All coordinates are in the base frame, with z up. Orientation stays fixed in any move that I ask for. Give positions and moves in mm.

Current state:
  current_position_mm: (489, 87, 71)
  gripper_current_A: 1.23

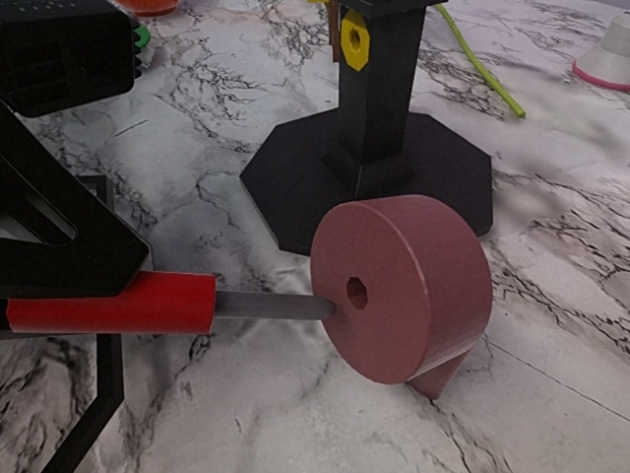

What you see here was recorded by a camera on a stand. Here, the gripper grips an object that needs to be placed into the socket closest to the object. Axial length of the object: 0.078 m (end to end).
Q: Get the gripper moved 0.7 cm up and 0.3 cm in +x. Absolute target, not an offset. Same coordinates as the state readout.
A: (492, 87, 78)
